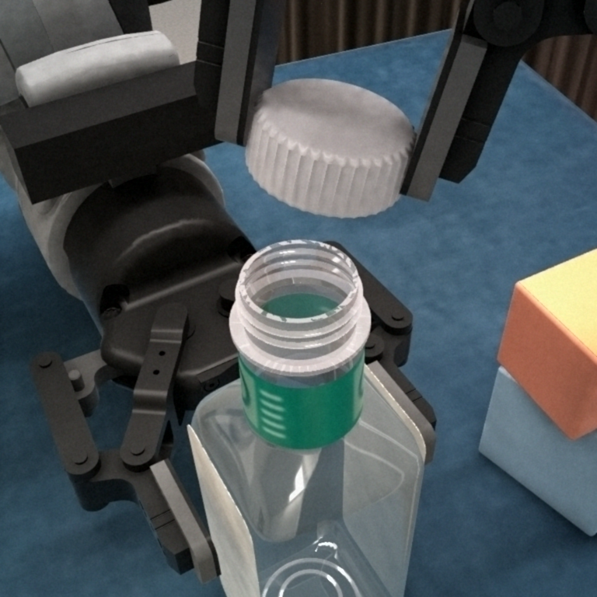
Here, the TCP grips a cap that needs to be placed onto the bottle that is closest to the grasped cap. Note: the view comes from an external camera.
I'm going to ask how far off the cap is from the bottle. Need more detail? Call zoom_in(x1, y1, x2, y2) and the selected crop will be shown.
zoom_in(90, 50, 440, 400)
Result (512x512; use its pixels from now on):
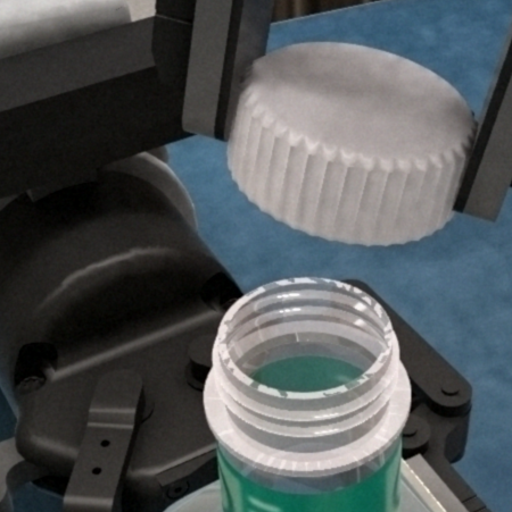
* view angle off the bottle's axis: 46°
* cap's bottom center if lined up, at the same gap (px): x=300, y=194
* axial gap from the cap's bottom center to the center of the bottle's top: 0.0300 m
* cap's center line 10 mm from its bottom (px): x=357, y=119

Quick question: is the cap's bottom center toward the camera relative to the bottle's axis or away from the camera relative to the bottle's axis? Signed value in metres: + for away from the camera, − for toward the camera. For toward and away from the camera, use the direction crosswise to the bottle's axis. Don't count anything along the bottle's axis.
0.0045

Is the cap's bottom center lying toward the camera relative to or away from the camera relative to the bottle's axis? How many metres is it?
away, 0.0045 m

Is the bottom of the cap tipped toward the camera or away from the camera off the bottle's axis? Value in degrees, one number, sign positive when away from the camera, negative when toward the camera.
-4
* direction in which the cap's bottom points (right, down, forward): [-0.18, 0.73, 0.65]
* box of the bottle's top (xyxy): [217, 277, 393, 398]

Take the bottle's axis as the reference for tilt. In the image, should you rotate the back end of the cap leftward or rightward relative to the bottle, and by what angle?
Leftward, 12°
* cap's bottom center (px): x=343, y=175
